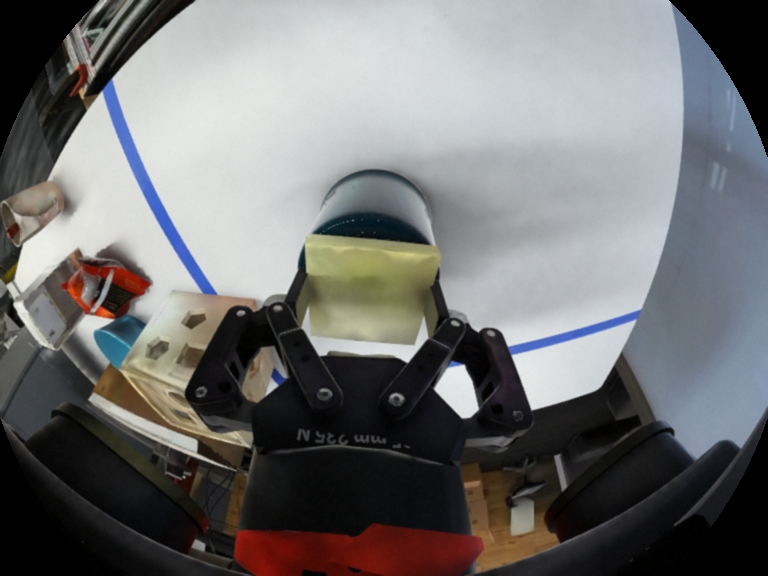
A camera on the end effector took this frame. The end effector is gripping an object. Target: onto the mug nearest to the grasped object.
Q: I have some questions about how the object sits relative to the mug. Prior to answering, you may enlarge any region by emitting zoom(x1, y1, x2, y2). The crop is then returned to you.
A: zoom(260, 120, 540, 400)
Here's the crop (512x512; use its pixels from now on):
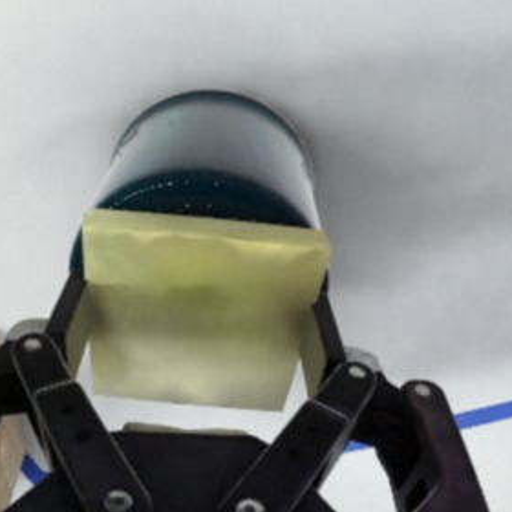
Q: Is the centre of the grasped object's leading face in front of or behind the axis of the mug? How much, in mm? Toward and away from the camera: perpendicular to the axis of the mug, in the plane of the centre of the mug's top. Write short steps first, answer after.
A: Leading end at [195, 312], mug at [196, 298]
Gap along the axis ≈ 2.5 mm
Pushed straight on, it lands at [195, 307]
Its miss has a component of 9.6 px away from the viewer
Scale that way ≈ 2.17 px/mm
Offset = 9.6 / 2.17 = 4.4 mm
So: 4.4 mm behind
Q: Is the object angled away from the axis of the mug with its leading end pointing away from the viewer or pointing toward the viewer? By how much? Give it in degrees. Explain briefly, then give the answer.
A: Leading end at [195, 312]
10 mm back along its center line: [193, 330]
If it were straight, that would be at [192, 330]
The difference has a component of 0.0 px toward the viewer
At about 2.17 px/mm, that's 0.0 / 2.17 = 0.0 mm
Its tail end leans asin(0.0 / 10) = 0° that way
So: 0°
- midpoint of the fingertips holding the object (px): [198, 287]
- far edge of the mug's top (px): [186, 385]
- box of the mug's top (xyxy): [70, 178, 324, 386]
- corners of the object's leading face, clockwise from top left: [86, 203], [325, 231], [279, 394], [95, 374]
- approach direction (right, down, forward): [0.03, -0.62, 0.78]
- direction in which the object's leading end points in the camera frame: [0.02, -0.62, 0.78]
